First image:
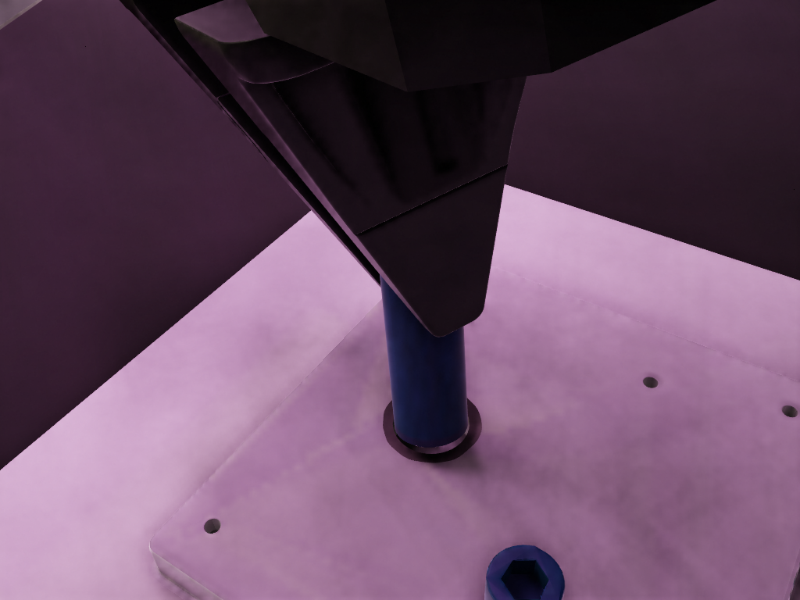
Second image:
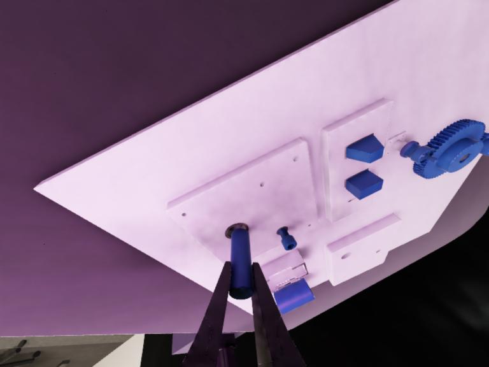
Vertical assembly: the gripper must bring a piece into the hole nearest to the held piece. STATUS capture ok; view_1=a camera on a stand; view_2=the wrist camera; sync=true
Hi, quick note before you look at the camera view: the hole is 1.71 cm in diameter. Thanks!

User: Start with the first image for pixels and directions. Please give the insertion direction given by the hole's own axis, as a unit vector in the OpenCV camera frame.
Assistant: [0.03, 0.73, 0.68]

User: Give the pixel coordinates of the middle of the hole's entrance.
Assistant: (431, 422)

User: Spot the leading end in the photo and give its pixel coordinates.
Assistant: (431, 425)

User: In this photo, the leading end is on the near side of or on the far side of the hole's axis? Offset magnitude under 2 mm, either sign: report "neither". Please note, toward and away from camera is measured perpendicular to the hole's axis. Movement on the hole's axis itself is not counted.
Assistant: Near side

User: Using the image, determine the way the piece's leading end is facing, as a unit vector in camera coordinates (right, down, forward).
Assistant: [0.08, 0.88, 0.47]

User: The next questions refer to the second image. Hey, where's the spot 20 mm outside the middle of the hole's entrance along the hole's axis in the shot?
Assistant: (242, 251)

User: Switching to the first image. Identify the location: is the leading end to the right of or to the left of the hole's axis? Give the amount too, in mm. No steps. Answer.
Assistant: Right, 0.1 mm

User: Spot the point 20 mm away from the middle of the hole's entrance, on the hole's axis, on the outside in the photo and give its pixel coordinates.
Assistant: (430, 361)

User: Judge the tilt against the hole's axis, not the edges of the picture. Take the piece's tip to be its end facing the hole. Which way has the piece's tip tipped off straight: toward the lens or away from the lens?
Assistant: Toward the lens, by 14°.

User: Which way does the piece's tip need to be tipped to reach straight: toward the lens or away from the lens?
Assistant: Away from the lens, by 14°.

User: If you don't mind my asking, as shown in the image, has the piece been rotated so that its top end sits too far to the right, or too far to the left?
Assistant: Its top end sits 3° too far to the left.

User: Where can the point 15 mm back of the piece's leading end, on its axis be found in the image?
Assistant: (427, 368)

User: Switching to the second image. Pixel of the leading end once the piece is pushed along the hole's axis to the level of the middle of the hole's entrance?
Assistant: (239, 232)

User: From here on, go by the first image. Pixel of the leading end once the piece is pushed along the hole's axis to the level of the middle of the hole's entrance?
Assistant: (431, 432)

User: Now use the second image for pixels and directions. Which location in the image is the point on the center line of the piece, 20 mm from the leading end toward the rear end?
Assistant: (240, 253)

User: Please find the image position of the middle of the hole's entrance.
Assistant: (237, 231)

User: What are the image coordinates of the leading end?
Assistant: (240, 234)

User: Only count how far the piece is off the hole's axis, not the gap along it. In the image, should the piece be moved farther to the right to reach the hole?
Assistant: No
